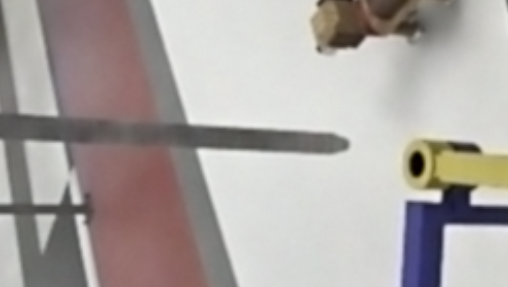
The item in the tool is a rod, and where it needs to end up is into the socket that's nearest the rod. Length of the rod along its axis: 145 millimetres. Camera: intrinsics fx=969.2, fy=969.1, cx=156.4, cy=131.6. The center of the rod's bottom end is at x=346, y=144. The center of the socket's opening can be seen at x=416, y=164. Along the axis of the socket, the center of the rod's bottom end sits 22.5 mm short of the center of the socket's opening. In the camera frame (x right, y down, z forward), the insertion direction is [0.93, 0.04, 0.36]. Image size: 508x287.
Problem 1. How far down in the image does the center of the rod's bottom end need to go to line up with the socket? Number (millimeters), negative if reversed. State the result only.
+4
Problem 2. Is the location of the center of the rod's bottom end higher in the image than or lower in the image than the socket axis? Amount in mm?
Higher, 4 mm
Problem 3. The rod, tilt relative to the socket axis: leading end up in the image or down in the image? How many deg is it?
0°
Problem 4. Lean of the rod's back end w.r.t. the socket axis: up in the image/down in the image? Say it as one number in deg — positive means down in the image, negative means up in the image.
0
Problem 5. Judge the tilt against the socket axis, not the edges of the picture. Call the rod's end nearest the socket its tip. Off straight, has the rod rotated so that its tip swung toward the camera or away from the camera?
Away from the camera
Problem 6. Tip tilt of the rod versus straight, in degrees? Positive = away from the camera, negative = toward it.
+4°
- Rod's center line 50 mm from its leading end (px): x=176, y=135
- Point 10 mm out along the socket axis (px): x=385, y=163
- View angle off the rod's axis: 54°
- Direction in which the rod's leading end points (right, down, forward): [0.90, 0.05, 0.43]
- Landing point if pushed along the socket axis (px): x=417, y=147
